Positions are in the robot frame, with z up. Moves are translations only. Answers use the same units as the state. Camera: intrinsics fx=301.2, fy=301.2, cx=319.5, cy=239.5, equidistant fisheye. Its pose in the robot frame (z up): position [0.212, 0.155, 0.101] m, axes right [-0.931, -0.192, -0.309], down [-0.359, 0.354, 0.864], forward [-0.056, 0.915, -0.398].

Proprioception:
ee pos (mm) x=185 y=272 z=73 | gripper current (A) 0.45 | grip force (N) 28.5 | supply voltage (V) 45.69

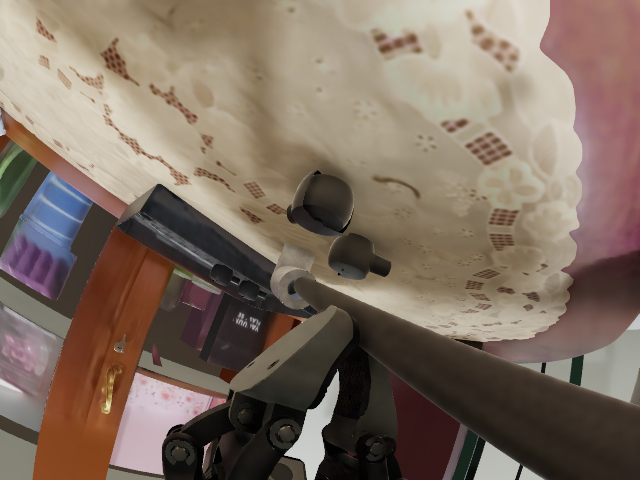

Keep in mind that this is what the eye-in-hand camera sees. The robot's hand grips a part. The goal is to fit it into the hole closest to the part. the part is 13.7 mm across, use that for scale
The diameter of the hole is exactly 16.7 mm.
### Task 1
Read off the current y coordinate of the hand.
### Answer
272 mm

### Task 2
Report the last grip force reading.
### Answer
28.5 N

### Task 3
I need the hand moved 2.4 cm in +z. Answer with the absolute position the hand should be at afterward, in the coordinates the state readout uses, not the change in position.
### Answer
x=185 y=272 z=97
